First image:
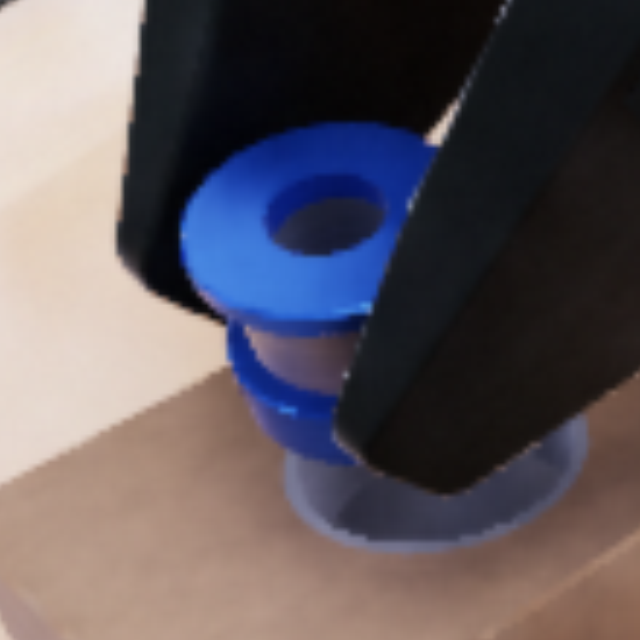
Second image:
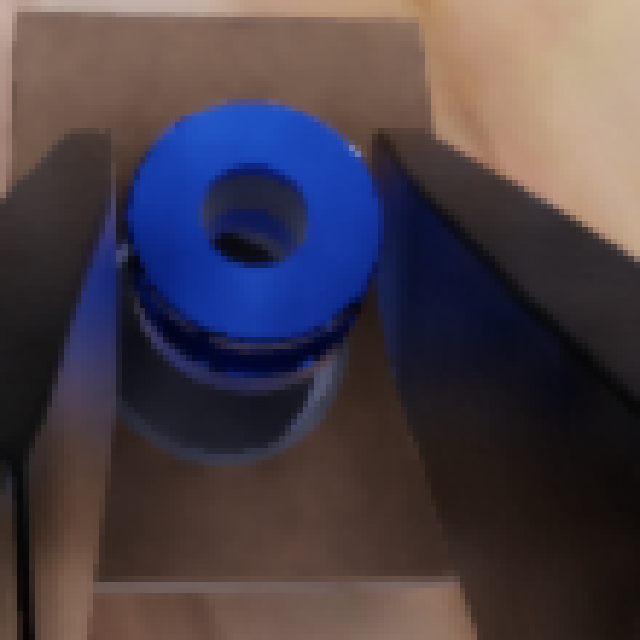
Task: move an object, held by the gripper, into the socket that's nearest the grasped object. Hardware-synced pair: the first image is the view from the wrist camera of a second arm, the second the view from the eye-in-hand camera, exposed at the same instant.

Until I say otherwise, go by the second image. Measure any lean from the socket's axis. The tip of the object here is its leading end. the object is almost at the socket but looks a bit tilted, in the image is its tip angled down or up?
its tip is angled down.

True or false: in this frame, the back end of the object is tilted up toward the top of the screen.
True

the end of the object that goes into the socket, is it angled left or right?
right

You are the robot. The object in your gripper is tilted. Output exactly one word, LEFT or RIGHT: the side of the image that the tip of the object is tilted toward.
RIGHT

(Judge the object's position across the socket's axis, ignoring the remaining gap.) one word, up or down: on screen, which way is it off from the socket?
up

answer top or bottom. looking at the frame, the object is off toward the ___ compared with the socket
top

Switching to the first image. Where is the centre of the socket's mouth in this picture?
(436, 450)

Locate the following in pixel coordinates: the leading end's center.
(379, 370)

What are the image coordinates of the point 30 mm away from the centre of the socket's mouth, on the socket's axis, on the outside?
(335, 77)

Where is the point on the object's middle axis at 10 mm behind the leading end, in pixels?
(342, 262)

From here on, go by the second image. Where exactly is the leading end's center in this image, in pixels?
(244, 275)

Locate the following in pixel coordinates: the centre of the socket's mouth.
(218, 322)

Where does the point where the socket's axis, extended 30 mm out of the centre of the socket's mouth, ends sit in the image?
(280, 231)

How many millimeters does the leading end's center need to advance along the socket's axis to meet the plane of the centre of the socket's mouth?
8 mm

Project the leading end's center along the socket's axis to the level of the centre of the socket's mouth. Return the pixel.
(230, 297)

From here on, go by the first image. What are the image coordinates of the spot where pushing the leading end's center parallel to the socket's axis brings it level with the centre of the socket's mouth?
(404, 457)

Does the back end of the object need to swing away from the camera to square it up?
Yes
